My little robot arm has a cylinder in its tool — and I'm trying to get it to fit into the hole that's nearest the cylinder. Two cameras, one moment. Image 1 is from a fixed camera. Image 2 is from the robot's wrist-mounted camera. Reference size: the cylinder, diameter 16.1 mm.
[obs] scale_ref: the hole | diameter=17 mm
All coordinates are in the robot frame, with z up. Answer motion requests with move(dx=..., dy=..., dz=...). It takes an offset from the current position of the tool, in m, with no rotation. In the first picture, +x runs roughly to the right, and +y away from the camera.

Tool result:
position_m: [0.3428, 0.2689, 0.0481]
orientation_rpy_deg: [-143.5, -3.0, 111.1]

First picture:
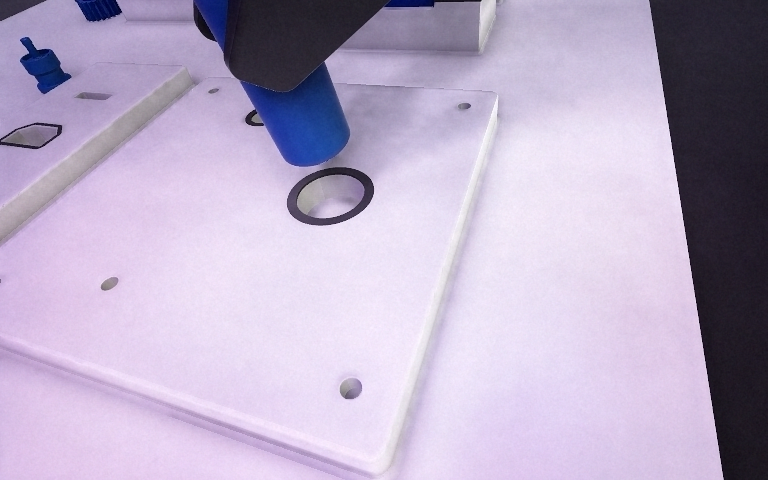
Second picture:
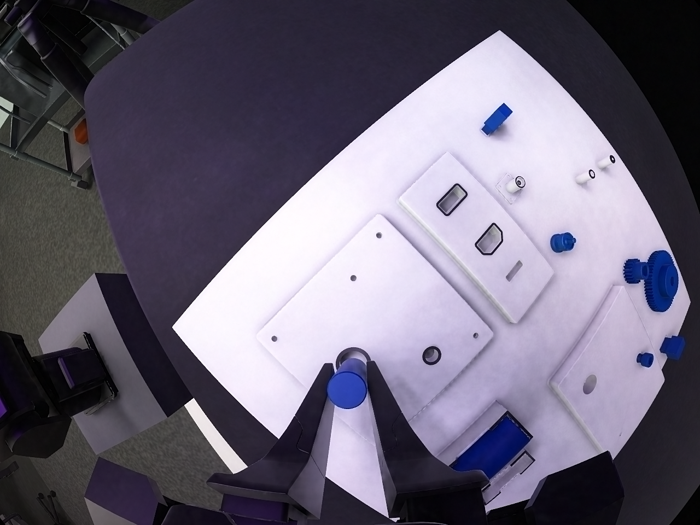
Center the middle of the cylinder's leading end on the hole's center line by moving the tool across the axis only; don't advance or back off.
move(dx=0.0000, dy=0.0003, dz=0.0000)
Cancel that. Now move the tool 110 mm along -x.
move(dx=-0.1100, dy=0.0000, dz=0.0000)
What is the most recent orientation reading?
[-143.5, -3.0, 111.1]
